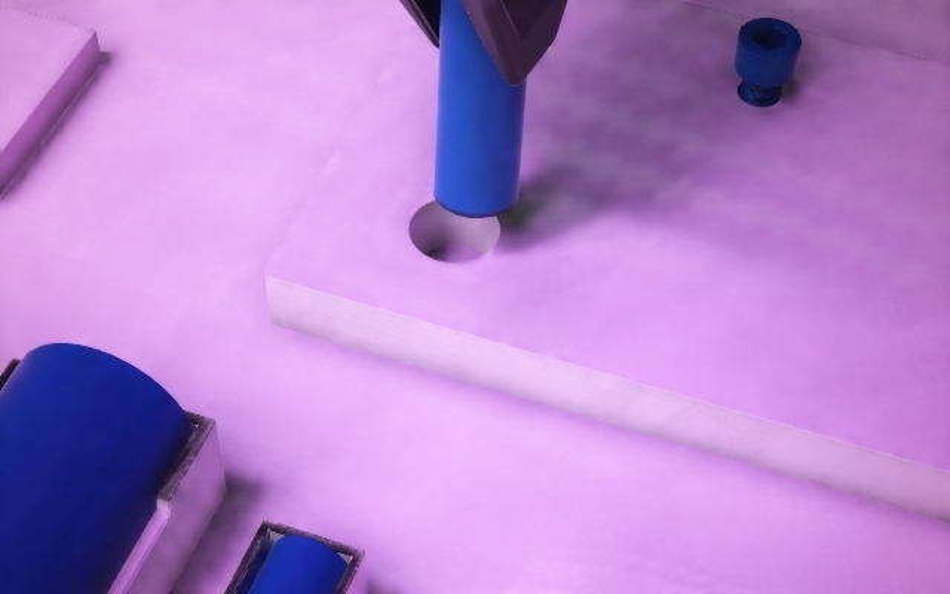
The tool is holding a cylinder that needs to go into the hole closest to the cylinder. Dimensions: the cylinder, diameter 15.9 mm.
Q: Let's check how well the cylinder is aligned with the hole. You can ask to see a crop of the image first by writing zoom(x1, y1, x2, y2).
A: zoom(290, 20, 640, 370)
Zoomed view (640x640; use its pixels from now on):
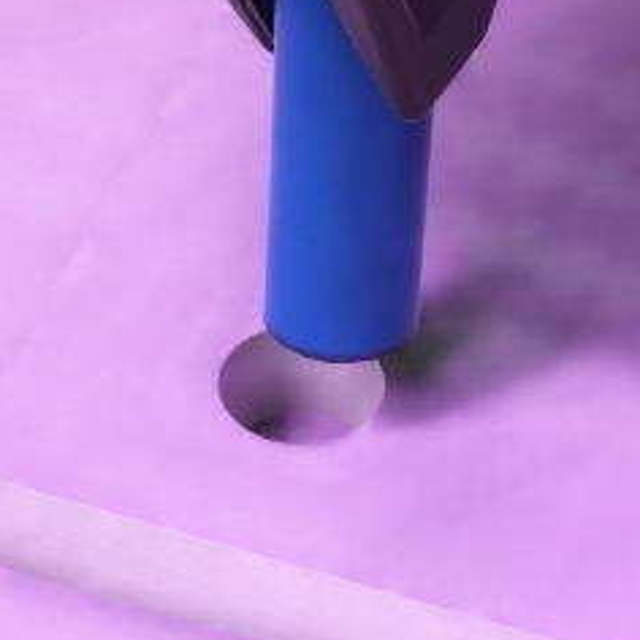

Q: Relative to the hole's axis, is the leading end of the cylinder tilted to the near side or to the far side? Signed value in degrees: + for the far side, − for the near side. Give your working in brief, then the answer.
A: If it were straight, the cylinder would be seen about 45° from end-on
It's seen about 55° from end-on
Its rear end leans 55 - 45 = 10° to the far side, so its leading end points to the near side
Answer: -10

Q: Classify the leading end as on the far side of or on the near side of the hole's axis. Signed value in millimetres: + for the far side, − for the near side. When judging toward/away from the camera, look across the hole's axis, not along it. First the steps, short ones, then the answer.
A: Leading end at (340, 321), hole at (301, 382)
Gap along the axis ≈ 9.3 mm
Pushed straight in, it lands at (339, 384)
Its miss has a component of 1.2 px to the near side
Scale that way ≈ 6.9 px/mm
Offset = 1.2 / 6.9 = 0.2 mm
Answer: -0.2

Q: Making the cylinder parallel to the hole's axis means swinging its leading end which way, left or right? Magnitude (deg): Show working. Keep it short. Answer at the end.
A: Leading end at (340, 321)
30 mm back along its center line: (355, 67)
If it were straight, that would be at (344, 100)
The difference has a component of 11.1 px right
At about 10.37 px/mm, that's 11.1 / 10.37 = 1.1 mm
Its rear end leans asin(1.1 / 30) = 2° that way, so its leading end points left
Answer: 2 degrees right

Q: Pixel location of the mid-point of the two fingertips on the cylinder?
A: (373, 36)

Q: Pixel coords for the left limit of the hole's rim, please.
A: (218, 381)

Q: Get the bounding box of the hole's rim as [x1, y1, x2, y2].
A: [219, 324, 382, 442]

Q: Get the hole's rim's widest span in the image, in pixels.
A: 164

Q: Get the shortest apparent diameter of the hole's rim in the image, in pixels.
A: 117

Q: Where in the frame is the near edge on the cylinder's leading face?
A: (340, 366)

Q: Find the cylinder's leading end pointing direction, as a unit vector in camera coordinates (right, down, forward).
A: [-0.05, 0.79, 0.61]

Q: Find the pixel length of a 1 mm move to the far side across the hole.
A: 6.9
